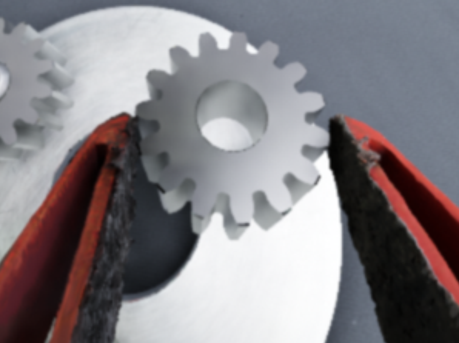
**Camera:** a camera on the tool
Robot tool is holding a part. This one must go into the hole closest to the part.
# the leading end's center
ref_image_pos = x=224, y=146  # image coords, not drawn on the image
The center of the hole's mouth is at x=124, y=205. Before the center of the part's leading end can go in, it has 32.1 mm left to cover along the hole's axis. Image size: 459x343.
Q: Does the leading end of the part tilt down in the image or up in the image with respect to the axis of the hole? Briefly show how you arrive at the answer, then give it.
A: Leading end at x=224, y=146
20 mm back along its center line: x=229, y=122
If it were straight, that would be at x=230, y=142
The difference has a component of 20.4 px up in the image
At about 4.69 px/mm, that's 20.4 / 4.69 = 4.3 mm
Its tail end leans asin(4.3 / 20) = 12° that way, so its leading end points down in the image
=> down

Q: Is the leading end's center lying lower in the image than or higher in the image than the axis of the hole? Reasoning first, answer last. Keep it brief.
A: Leading end at x=224, y=146, hole at x=124, y=205
Gap along the axis ≈ 32.1 mm
Pushed straight in, it lands at x=218, y=152
Its miss has a component of 53.0 px up in the image
Scale that way ≈ 3.36 px/mm
Offset = 53.0 / 3.36 = 15.8 mm
=> higher

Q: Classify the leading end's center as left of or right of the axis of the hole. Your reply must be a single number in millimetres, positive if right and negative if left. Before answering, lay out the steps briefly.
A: Leading end at x=224, y=146, hole at x=124, y=205
Gap along the axis ≈ 32.1 mm
Pushed straight in, it lands at x=218, y=152
Its miss has a component of 93.3 px right
Scale that way ≈ 3.04 px/mm
Offset = 93.3 / 3.04 = 30.7 mm
=> +30.7

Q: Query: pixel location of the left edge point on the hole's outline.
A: x=45, y=204

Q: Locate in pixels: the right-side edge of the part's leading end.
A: x=305, y=147

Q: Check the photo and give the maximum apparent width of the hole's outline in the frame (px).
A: 180

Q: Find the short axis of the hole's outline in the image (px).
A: 155

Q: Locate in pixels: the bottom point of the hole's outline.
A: x=119, y=302
